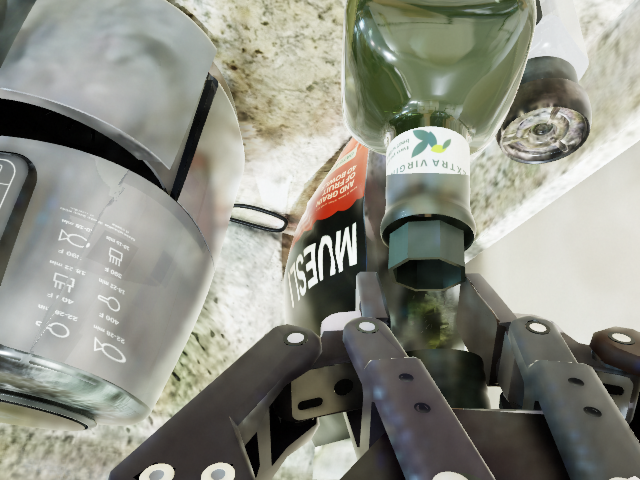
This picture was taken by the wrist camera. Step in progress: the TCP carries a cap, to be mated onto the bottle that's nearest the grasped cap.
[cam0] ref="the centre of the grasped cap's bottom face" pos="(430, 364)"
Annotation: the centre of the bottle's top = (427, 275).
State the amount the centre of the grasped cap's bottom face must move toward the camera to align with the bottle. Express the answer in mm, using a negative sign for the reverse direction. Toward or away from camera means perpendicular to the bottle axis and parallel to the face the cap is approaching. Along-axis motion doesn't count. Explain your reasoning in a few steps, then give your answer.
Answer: Leading end at (430, 364), bottle at (427, 275)
Gap along the axis ≈ 28.4 mm
Pushed straight on, it lands at (429, 280)
Its miss has a component of 5.7 px away from the camera
Scale that way ≈ 1.37 px/mm
Offset = 5.7 / 1.37 = 4.2 mm
Answer: 4.2
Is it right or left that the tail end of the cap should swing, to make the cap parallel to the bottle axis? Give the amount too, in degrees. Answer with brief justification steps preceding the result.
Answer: Leading end at (430, 364)
10 mm back along its center line: (433, 398)
If it were straight, that would be at (430, 398)
The difference has a component of 3.6 px right
At about 3.5 px/mm, that's 3.6 / 3.5 = 1.0 mm
Its tail end leans asin(1.0 / 10) = 6° that way, so its leading end points left
Answer: left, 6°
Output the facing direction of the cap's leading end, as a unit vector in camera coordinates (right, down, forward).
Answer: [0.01, -0.86, 0.51]
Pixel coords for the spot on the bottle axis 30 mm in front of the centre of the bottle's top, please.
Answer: (427, 365)
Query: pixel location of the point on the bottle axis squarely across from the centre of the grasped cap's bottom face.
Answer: (427, 360)
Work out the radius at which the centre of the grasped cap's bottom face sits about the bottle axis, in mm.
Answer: 4.2 mm
